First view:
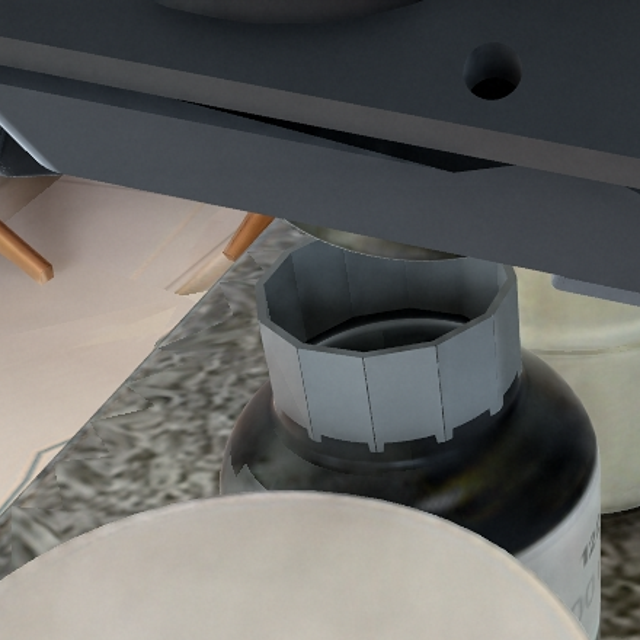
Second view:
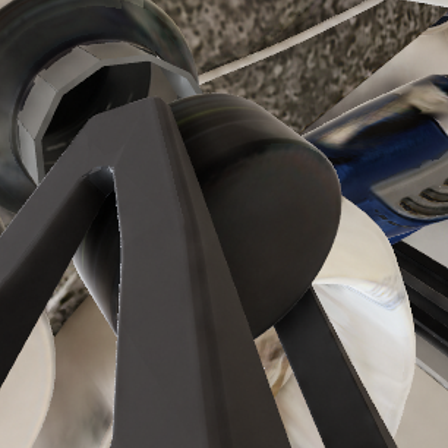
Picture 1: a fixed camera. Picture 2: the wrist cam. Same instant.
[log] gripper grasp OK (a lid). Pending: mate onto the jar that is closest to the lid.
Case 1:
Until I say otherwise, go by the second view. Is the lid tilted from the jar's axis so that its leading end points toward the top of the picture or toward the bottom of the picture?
Up
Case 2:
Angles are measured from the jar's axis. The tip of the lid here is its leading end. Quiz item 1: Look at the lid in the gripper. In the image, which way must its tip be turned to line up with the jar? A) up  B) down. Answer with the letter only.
B
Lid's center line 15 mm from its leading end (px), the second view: (224, 245)
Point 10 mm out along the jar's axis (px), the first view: (375, 223)
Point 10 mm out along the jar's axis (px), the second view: (148, 162)
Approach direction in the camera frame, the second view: [-0.50, -0.25, 0.83]
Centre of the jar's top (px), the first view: (382, 281)
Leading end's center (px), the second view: (184, 200)
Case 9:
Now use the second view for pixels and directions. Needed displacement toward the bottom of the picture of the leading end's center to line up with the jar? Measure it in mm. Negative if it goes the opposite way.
-5.0
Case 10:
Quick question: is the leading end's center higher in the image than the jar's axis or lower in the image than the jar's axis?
Lower
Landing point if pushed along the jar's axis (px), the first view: (418, 285)
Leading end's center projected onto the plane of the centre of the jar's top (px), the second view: (146, 166)
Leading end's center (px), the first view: (405, 163)
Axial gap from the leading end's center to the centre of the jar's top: 20.0 mm
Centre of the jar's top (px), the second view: (131, 147)
